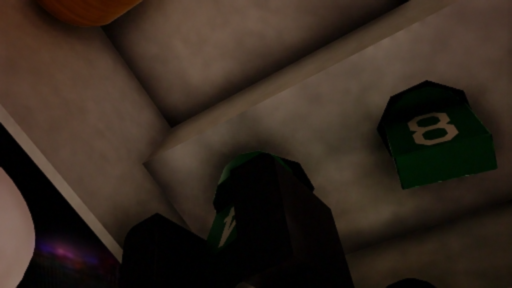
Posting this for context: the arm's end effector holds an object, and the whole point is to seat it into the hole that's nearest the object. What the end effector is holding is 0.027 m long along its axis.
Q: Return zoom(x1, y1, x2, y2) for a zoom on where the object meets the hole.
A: zoom(160, 70, 360, 270)
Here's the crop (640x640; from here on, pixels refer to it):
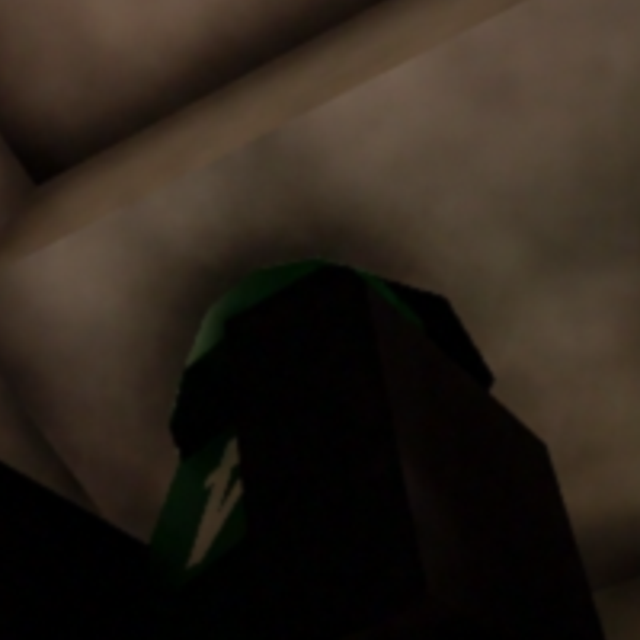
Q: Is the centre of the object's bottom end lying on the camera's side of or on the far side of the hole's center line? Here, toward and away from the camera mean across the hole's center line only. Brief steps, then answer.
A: Leading end at [318, 350], hole at [362, 383]
Gap along the axis ≈ 3.3 mm
Pushed straight in, it lands at [325, 326]
Its miss has a component of 45.1 px towards the camera
Scale that way ≈ 11.74 px/mm
Offset = 45.1 / 11.74 = 3.8 mm
Answer: camera's side
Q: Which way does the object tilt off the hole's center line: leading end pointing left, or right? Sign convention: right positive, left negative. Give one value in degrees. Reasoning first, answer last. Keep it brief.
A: Leading end at [318, 350]
10 mm back along its center line: [300, 429]
If it were straight, that would be at [295, 432]
The difference has a component of 4.0 px right
At about 15.92 px/mm, that's 4.0 / 15.92 = 0.3 mm
Its rear end leans asin(0.3 / 10) = 2° that way, so its leading end points left
Answer: -2
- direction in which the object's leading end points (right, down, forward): [0.13, -0.42, 0.90]
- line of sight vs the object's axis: 30°
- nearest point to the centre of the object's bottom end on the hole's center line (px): [356, 408]
